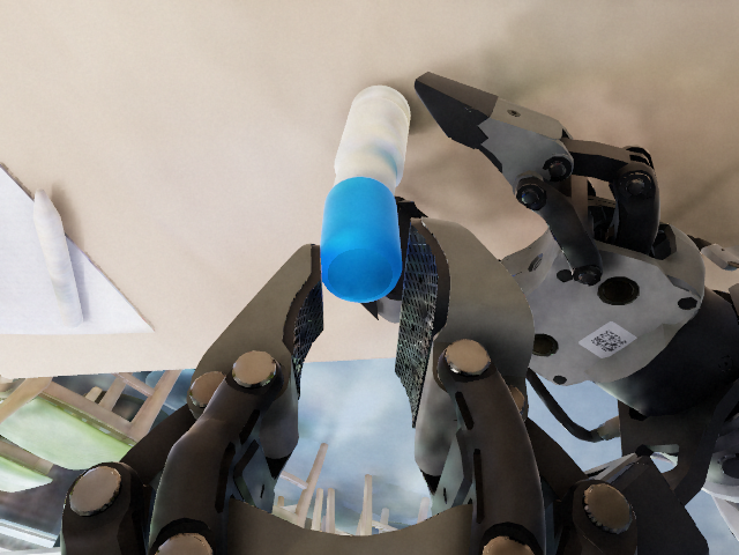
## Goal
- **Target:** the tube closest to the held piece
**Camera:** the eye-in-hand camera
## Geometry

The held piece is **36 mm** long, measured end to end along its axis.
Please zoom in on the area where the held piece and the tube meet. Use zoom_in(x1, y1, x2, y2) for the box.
zoom_in(260, 140, 440, 320)
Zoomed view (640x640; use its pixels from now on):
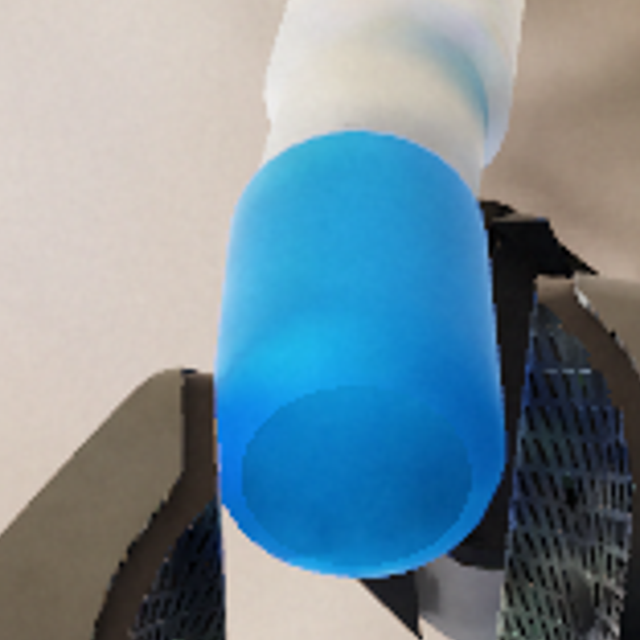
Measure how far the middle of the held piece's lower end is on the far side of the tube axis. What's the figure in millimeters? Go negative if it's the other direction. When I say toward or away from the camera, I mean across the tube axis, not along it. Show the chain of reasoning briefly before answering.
Leading end at (357, 245), tube at (365, 205)
Gap along the axis ≈ 6.0 mm
Pushed straight on, it lands at (365, 207)
Its miss has a component of 1.5 px to the far side
Scale that way ≈ 8.1 px/mm
Offset = 1.5 / 8.1 = 0.2 mm
=> 0.2
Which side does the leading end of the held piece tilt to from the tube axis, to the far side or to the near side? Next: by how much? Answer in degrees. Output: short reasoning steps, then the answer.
If it were straight, the held piece would be seen about 40° from end-on
It's seen about 30° from end-on
Its rear end leans 40 - 30 = 10° to the near side, so its leading end points to the far side
=> Far side, 10°
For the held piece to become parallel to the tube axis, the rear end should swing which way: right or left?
Left
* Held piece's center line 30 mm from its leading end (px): (356, 434)
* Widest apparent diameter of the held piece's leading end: 257 px
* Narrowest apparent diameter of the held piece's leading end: 223 px
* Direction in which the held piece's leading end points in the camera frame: [-0.01, -0.63, 0.78]
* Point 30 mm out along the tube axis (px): (319, 419)
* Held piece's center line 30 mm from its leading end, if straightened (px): (309, 472)
